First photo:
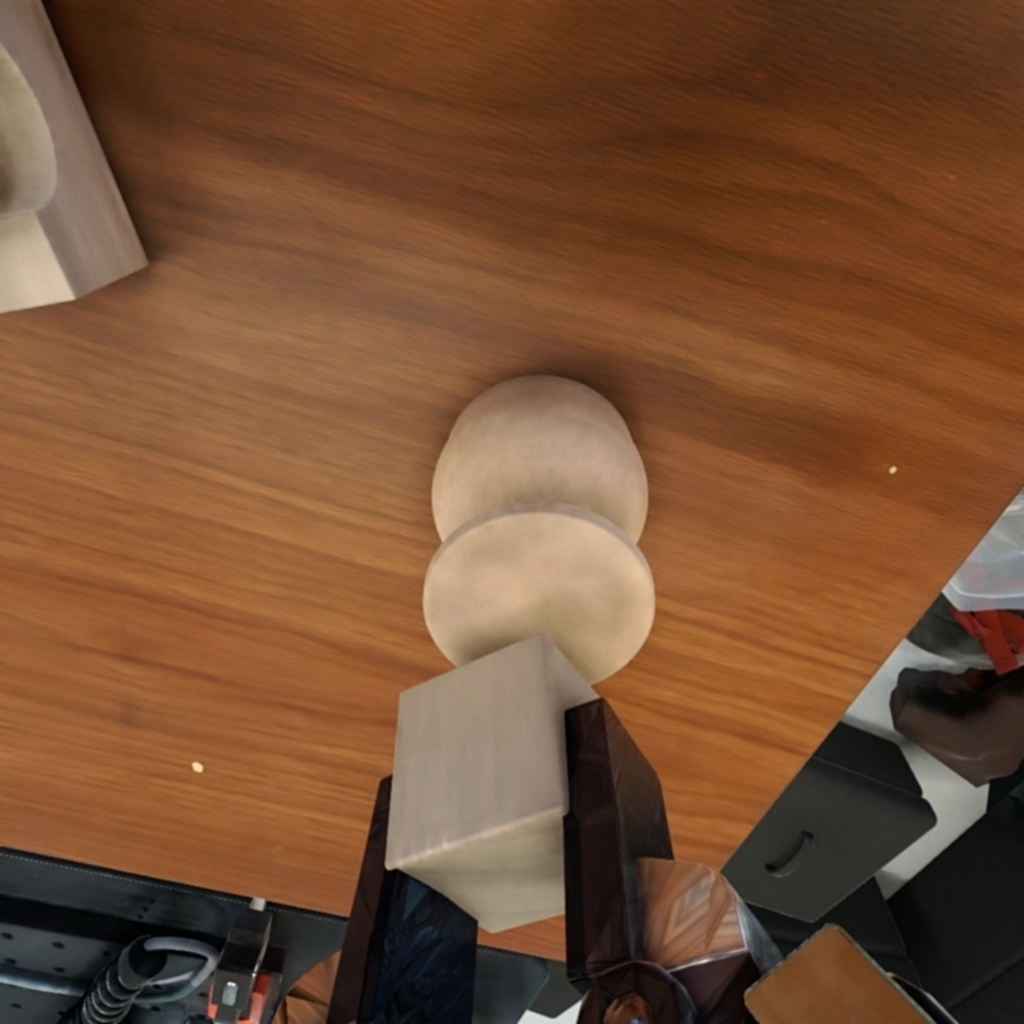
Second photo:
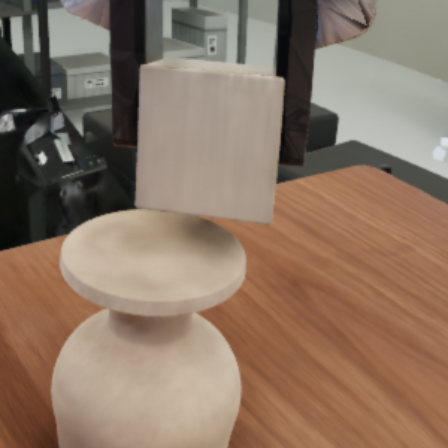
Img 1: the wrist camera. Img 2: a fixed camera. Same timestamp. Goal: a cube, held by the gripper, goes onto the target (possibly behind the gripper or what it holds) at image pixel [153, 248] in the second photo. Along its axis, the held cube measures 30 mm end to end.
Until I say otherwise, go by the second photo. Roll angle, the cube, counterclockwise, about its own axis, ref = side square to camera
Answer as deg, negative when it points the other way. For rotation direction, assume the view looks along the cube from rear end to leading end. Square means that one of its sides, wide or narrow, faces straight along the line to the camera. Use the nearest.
-4
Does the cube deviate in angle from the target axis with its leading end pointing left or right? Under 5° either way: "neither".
neither
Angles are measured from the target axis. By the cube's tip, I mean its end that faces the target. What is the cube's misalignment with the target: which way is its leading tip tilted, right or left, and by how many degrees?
Left, 2 degrees
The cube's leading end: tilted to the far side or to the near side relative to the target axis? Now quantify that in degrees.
near side, 9°
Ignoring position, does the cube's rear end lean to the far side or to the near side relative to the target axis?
far side
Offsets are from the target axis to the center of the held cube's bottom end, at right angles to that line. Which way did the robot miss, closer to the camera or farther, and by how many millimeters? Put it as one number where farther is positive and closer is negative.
+8.3 mm
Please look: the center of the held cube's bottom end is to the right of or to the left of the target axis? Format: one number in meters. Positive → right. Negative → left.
+0.0116
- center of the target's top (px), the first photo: [538, 612]
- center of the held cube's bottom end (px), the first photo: [512, 705]
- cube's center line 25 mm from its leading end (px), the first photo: [518, 848]
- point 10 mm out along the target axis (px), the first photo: [537, 651]
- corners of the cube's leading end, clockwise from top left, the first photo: [397, 689], [543, 628], [620, 719], [486, 767]
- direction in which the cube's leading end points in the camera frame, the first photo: [-0.04, -0.63, 0.78]
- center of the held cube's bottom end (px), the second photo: [209, 199]
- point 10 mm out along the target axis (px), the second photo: [155, 207]
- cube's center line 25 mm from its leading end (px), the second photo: [217, 86]
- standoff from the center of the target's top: 0.0089 m
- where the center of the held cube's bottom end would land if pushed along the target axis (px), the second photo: [206, 234]
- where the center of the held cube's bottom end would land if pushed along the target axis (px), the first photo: [514, 669]
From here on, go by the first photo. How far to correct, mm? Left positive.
-4.0 mm
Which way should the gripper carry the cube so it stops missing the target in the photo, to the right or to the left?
It should carry it to the right.
